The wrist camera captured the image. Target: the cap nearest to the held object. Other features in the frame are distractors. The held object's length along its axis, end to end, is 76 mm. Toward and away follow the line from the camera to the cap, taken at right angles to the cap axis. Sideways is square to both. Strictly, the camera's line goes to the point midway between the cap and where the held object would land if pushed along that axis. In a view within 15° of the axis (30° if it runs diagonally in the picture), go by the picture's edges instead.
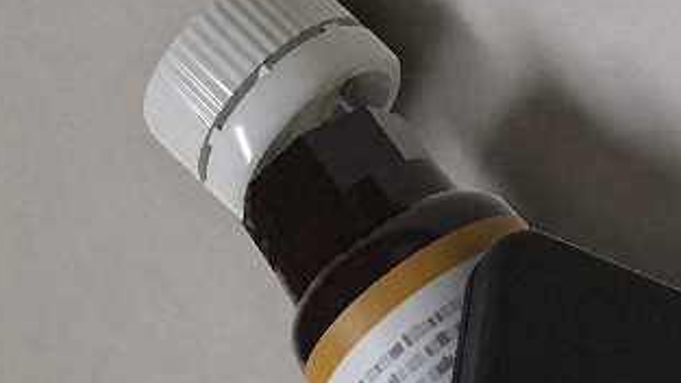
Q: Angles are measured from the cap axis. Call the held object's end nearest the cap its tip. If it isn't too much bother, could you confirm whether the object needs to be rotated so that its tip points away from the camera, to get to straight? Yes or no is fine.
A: No

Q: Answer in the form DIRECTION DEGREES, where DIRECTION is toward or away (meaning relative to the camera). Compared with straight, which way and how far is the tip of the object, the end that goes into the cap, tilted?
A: away 5

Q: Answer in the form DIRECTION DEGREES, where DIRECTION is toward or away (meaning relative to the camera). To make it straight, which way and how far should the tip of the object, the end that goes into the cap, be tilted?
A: toward 5

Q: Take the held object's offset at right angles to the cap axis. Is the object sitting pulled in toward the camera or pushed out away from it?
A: Pulled in toward the camera, 7.3 mm.

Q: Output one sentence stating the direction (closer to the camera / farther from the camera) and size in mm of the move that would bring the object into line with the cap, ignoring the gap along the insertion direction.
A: Move it 7.3 mm farther from the camera.

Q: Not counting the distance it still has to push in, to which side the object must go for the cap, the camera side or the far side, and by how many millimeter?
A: To the far side, 7.3 mm.

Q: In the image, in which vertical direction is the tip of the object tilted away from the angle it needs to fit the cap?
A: Up

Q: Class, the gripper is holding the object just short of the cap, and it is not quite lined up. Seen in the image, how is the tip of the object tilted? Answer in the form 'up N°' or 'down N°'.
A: up 10°
